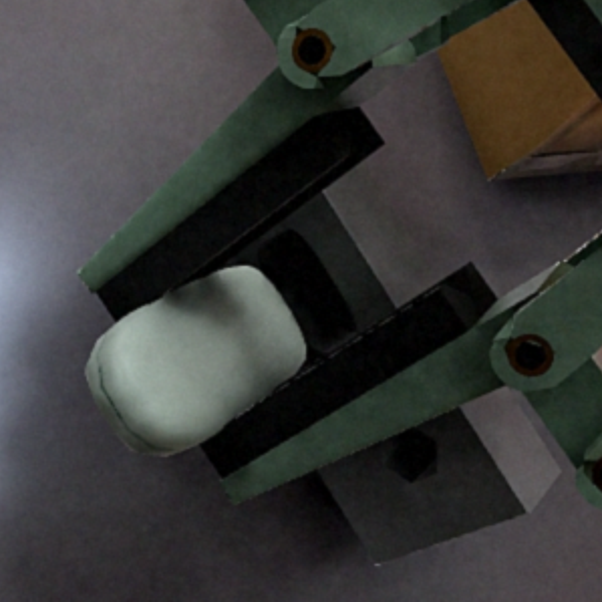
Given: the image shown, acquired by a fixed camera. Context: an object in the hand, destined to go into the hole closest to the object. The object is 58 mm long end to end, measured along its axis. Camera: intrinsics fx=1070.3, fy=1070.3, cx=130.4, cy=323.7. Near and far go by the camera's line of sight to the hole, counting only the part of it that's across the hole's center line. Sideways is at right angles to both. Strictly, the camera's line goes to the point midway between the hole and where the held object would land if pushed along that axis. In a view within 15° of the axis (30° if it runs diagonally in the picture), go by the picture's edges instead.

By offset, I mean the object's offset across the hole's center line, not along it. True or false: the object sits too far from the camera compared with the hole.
True

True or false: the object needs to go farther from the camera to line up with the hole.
False

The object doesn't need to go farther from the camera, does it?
No, it doesn't.

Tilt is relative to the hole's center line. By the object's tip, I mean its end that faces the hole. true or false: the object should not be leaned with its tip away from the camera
true

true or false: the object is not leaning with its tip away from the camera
false
